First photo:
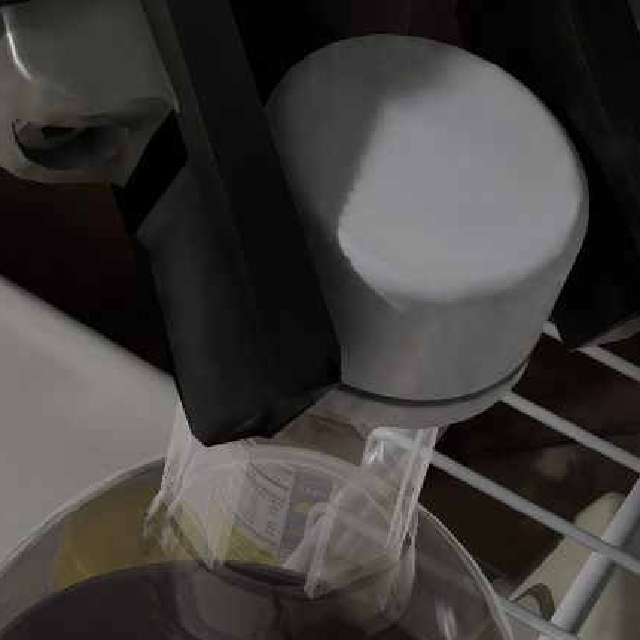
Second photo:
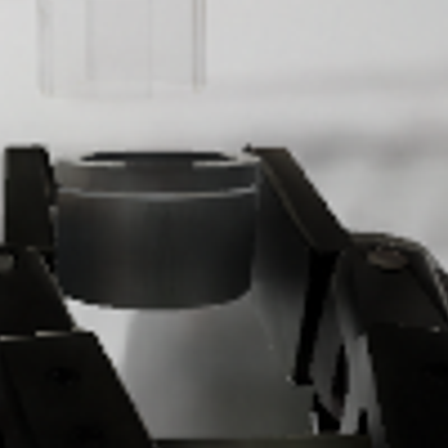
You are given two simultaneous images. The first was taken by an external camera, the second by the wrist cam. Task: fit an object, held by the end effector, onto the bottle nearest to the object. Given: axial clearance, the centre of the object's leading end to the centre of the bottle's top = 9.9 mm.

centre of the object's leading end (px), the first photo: (376, 289)
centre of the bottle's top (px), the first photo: (317, 380)
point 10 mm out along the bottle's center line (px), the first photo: (334, 309)
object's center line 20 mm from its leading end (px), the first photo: (434, 155)
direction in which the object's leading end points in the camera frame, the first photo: [-0.26, 0.63, 0.73]
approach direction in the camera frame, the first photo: [-0.18, 0.73, 0.66]
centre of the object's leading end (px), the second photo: (156, 157)
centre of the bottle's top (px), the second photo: (121, 92)
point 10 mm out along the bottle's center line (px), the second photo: (121, 158)
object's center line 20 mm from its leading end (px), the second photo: (156, 287)
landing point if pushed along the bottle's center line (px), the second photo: (156, 91)
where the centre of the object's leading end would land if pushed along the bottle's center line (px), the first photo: (358, 358)
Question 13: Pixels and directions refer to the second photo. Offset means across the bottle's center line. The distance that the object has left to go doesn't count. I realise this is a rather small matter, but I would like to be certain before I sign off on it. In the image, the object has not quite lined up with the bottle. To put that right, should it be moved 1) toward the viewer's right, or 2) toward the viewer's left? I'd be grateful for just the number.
2
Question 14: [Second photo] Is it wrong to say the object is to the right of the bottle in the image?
No
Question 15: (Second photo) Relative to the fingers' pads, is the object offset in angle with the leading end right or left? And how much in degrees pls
left, 1 degree
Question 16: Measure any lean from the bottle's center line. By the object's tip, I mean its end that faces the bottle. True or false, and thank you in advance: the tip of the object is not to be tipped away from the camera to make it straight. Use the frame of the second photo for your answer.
False
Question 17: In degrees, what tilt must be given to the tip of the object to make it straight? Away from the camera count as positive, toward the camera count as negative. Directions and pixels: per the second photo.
+8°
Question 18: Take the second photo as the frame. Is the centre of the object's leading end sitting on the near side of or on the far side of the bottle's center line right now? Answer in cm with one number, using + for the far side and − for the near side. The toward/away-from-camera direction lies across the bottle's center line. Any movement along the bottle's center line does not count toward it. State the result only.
-0.05
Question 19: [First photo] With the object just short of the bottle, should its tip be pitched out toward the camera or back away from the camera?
Out toward the camera
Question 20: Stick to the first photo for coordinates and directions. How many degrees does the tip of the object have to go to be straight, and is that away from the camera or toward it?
6°, toward the camera
